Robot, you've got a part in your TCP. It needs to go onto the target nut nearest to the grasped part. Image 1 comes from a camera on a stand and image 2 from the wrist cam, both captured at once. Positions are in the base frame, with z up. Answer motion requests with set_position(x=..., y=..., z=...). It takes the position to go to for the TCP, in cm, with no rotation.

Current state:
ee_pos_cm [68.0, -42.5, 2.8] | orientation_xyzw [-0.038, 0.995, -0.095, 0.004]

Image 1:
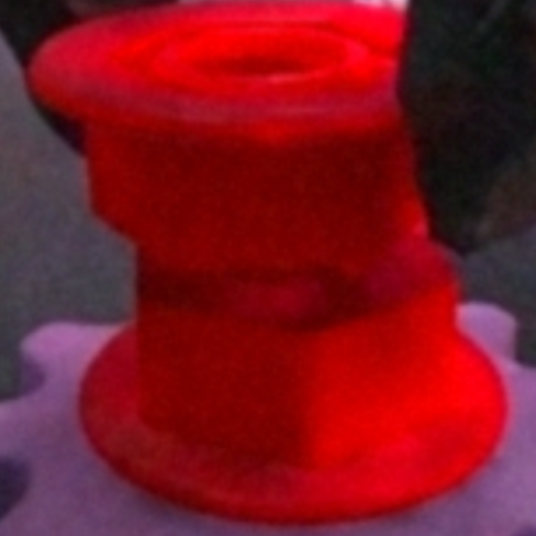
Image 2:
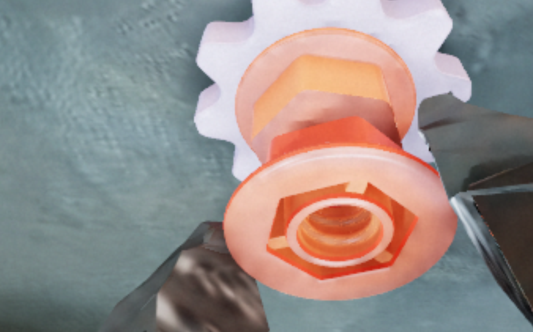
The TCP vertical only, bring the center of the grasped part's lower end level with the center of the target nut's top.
set_position(x=68.0, y=-42.5, z=2.4)
